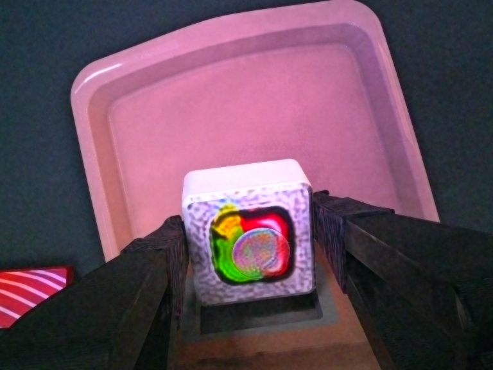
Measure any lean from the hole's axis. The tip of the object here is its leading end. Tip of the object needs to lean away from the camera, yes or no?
Yes
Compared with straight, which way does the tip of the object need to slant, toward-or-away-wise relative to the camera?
Away from the camera
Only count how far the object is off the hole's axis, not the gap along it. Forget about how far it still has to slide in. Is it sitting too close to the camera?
No
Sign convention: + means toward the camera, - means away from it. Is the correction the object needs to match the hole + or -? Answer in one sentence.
The correction is +.
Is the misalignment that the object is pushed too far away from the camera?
Yes
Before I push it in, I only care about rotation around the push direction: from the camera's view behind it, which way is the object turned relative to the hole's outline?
Counterclockwise
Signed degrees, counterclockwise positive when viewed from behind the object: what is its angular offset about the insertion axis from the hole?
+2
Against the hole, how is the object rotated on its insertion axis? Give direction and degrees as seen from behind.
Anticlockwise 2°
